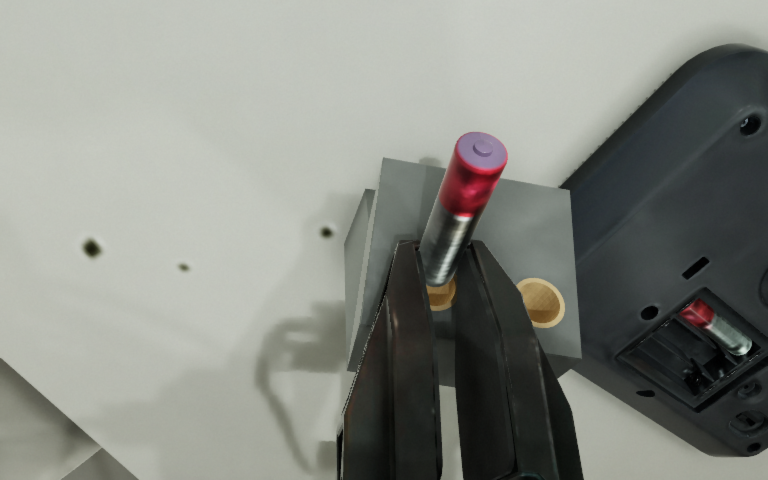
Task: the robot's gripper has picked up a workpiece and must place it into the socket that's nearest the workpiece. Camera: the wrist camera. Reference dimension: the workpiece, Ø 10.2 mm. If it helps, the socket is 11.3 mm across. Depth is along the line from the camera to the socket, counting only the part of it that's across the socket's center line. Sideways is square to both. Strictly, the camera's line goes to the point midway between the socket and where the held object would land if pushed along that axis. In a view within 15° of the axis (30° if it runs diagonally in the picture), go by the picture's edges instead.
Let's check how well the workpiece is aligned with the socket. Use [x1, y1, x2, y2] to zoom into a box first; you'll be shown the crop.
[350, 170, 520, 340]
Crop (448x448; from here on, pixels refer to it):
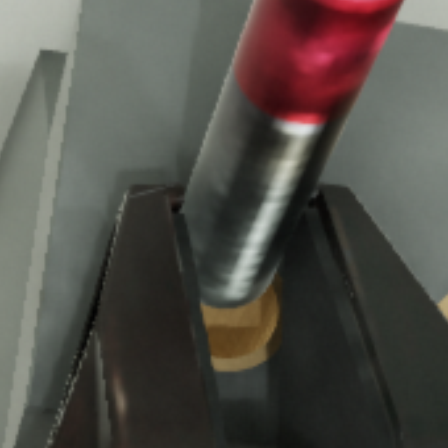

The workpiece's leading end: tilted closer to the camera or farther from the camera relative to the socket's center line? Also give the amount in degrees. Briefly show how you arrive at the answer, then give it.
If it were straight, the workpiece would be seen about 30° from end-on
It's seen about 35° from end-on
Its back end leans 35 - 30 = 5° farther from the camera, so its leading end points closer to the camera
=> 5° closer

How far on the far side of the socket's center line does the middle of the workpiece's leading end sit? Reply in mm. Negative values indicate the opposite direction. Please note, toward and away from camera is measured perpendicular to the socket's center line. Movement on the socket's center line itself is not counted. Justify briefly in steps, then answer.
Leading end at (217, 266), socket at (220, 303)
Gap along the axis ≈ 3.4 mm
Pushed straight in, it lands at (210, 282)
Its miss has a component of 15.0 px farther from the camera
Scale that way ≈ 9.12 px/mm
Offset = 15.0 / 9.12 = 1.6 mm
=> 1.6

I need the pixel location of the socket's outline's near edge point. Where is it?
(197, 351)

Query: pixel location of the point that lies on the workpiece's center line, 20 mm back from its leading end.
(269, 140)

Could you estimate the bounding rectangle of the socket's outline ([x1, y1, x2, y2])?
[161, 250, 278, 358]

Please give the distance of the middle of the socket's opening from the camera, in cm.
14.6 cm
